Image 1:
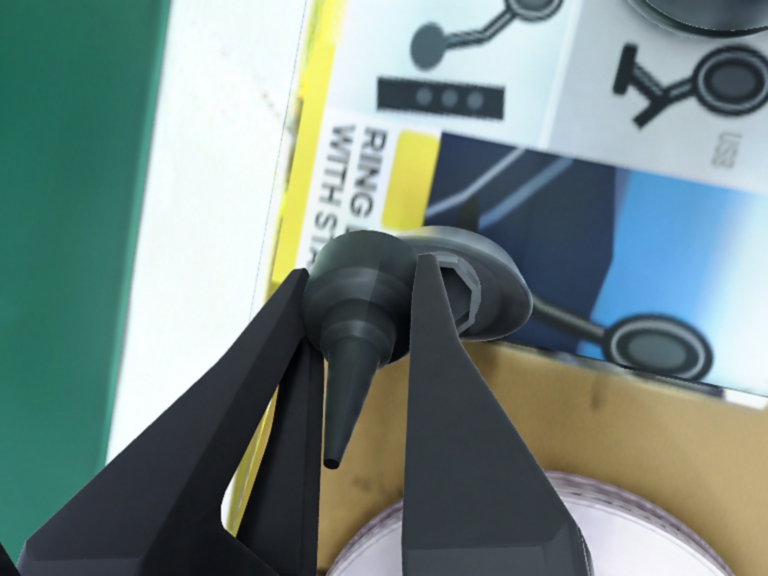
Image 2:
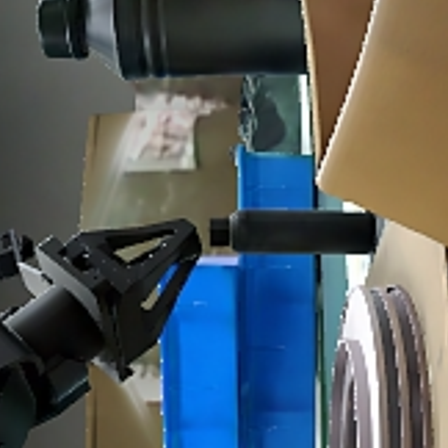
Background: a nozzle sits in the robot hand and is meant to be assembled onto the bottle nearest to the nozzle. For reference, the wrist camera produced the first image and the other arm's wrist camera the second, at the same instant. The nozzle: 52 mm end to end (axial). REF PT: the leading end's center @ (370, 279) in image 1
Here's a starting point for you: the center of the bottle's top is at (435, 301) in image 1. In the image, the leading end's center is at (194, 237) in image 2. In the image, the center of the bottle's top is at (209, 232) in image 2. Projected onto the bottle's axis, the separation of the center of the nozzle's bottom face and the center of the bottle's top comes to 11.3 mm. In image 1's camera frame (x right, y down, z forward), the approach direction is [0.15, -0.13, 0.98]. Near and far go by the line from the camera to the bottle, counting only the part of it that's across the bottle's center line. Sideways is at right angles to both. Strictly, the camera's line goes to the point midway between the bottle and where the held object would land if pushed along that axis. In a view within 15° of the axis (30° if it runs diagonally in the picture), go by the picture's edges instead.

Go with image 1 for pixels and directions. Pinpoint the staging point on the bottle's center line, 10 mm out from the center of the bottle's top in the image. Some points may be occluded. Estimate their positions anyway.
(431, 308)

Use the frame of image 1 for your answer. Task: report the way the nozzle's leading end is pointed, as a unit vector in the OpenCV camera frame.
[0.10, -0.57, 0.82]

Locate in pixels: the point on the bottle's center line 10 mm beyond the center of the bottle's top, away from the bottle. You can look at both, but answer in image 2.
(195, 232)

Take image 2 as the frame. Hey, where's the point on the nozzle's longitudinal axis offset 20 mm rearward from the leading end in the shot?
(168, 247)

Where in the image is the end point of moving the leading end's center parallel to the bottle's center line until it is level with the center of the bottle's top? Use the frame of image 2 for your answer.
(210, 237)

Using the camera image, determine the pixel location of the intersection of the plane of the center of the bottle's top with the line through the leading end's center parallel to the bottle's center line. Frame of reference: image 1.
(378, 274)

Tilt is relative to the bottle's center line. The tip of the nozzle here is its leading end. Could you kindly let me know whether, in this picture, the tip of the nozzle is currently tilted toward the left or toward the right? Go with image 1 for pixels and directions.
The tip is tilted toward the left.

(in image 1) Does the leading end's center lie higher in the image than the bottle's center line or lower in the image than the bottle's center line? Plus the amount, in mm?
6.3 mm higher

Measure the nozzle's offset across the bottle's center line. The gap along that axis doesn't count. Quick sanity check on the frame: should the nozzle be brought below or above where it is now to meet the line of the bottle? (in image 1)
Below

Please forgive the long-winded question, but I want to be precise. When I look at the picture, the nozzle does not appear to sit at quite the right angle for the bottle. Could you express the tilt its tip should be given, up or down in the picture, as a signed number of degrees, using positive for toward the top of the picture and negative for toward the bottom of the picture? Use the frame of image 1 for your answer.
-27°

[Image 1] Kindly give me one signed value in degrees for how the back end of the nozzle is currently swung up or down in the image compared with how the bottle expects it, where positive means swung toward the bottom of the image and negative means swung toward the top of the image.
+27°

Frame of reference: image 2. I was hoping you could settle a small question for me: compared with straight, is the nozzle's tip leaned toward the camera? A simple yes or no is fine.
No
